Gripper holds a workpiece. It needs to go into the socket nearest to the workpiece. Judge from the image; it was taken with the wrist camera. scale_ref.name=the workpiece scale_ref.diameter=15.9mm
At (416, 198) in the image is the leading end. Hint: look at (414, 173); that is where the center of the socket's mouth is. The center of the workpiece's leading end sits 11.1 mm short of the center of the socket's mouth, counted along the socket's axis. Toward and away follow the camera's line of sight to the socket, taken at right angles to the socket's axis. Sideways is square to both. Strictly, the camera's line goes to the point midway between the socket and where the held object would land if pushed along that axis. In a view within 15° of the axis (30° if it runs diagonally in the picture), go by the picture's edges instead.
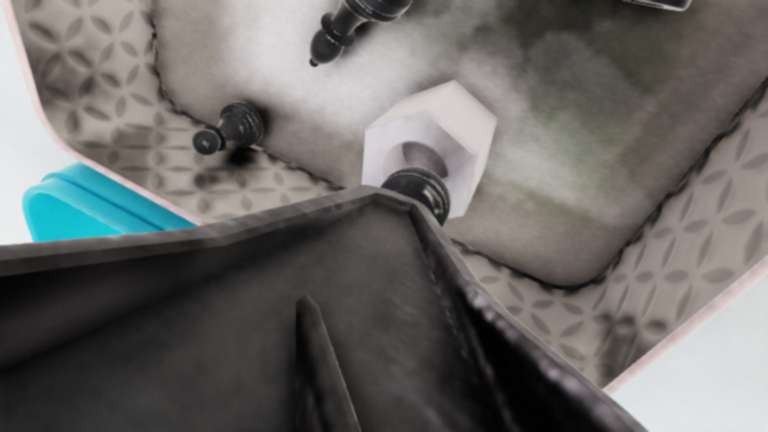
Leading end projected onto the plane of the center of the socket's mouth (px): (430, 177)
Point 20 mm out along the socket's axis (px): (384, 213)
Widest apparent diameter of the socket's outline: 69 px
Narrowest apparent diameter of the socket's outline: 59 px
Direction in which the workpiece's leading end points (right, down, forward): [0.38, -0.50, 0.78]
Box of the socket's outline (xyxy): [382, 141, 447, 203]
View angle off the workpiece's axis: 34°
